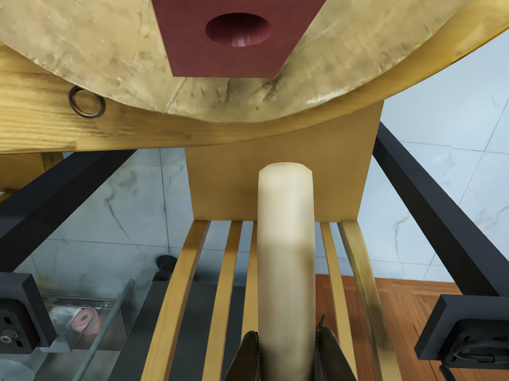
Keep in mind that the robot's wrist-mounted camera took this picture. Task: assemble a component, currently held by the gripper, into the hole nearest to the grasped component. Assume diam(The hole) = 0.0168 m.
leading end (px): (285, 164)
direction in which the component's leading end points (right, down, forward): [-0.01, -0.99, -0.17]
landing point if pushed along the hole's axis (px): (274, 33)
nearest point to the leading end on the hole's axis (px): (249, 167)
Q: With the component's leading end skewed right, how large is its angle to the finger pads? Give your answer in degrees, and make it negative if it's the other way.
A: 0
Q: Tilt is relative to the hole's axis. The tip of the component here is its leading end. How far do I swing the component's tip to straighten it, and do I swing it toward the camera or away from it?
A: 14°, away from the camera
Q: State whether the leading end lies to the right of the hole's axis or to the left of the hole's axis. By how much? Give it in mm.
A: right, 9.0 mm
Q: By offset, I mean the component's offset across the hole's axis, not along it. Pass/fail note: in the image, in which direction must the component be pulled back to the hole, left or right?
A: Left
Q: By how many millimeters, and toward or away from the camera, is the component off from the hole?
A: 1.7 mm away from the camera.
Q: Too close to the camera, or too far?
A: Too far.
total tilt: 15°
